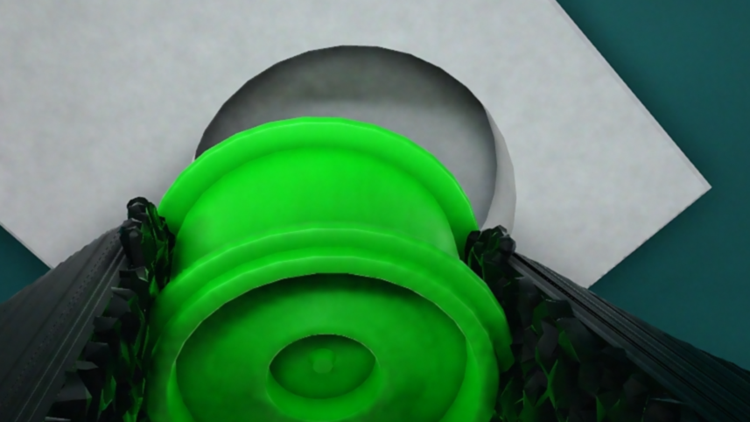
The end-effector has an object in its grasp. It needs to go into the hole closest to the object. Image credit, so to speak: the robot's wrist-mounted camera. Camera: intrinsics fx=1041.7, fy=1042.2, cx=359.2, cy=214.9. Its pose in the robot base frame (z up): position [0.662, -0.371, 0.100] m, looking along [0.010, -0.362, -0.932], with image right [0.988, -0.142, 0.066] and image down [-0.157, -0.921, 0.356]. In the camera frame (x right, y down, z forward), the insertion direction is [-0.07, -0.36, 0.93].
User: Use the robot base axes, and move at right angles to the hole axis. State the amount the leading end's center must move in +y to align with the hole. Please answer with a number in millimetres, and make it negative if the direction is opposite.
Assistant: -0.3
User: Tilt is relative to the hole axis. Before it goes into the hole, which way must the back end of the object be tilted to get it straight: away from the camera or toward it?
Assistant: The back end must be tilted 13° toward the camera.
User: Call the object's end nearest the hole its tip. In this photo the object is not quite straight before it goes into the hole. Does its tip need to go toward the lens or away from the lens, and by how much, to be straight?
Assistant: Away from the lens, 13°
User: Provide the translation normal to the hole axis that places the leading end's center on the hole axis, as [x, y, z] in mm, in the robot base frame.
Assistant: [4.8, -0.3, 0.0]
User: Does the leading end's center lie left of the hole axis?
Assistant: yes
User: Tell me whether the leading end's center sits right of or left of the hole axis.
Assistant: left
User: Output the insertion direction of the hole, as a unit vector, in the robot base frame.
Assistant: [0.00, 0.00, -1.00]
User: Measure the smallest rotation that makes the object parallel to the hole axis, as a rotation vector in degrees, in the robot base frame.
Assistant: [-13, 1, 0]
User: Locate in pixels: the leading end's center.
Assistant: (314, 254)
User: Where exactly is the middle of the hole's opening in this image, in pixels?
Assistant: (352, 209)
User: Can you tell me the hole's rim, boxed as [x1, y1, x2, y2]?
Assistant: [185, 46, 515, 355]
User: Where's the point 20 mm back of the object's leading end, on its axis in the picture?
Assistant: (324, 385)
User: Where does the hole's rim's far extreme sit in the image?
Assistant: (368, 354)
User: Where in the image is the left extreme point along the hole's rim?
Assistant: (187, 228)
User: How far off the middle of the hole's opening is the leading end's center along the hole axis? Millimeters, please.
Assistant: 12.3 mm
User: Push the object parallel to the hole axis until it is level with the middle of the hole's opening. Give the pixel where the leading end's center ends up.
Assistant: (311, 213)
